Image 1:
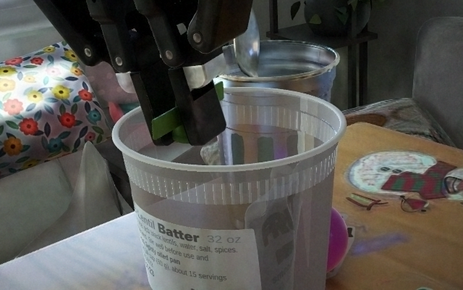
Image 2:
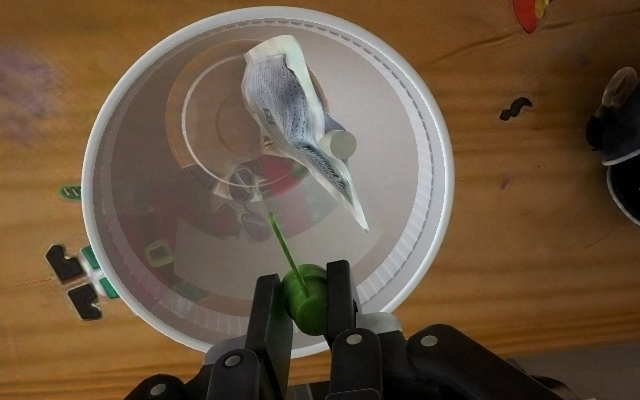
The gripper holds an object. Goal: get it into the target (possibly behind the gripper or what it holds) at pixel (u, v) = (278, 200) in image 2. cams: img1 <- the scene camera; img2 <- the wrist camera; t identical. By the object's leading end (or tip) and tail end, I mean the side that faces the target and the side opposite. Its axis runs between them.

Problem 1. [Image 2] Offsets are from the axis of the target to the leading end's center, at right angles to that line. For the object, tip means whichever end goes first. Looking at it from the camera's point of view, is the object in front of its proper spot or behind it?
behind
